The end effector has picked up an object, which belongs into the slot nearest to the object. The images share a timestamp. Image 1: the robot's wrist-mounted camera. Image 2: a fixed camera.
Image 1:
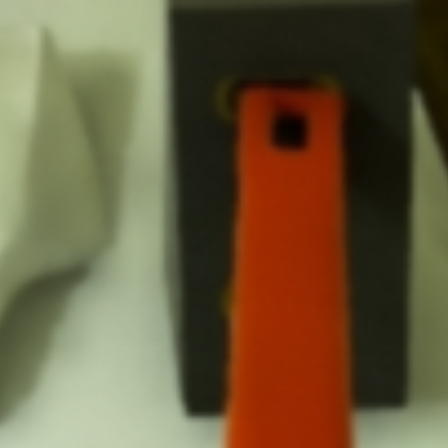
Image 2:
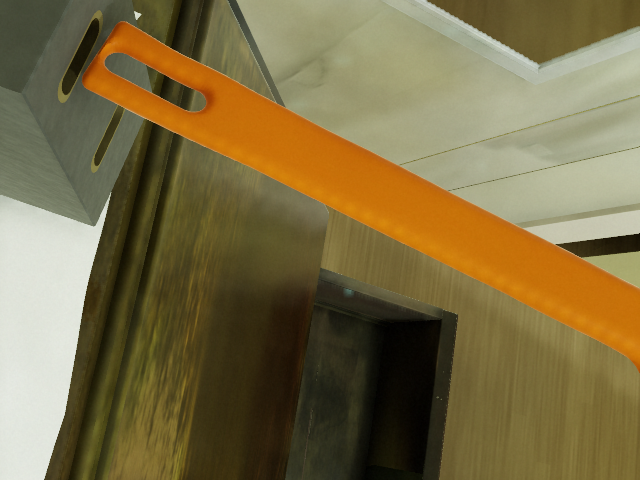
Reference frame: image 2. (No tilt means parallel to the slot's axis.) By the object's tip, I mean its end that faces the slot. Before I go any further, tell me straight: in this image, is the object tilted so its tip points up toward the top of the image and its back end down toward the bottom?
Yes
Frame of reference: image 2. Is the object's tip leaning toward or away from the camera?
It's leaning toward the camera.
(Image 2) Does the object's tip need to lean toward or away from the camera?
It needs to lean away from the camera.
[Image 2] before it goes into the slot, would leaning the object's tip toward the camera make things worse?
yes
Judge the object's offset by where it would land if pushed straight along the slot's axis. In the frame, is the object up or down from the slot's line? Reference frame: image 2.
It's up from the line in the frame.
